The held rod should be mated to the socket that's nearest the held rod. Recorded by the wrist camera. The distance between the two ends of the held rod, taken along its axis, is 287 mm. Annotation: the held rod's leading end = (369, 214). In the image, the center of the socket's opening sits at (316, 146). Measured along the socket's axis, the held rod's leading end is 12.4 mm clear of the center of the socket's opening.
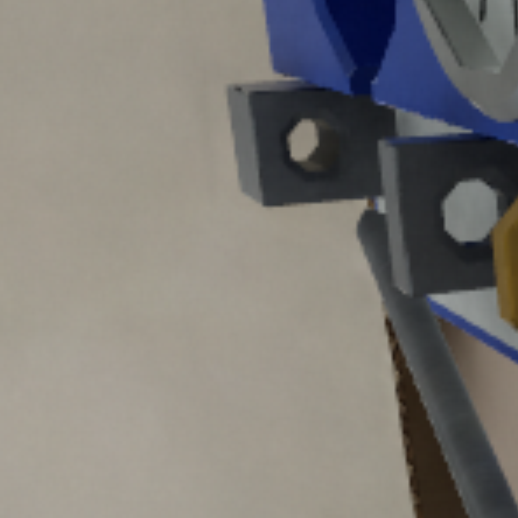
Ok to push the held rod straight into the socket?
Not yet. Tilt the held rod's back end 5° right and 17° up in the image, pivoting on its leading end. Move the held rod 3.1 mm left and 7.6 mm up in the image. Then slide it straight in.
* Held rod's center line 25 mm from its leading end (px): (406, 302)
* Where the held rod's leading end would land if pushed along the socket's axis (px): (346, 202)
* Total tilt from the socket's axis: 18°
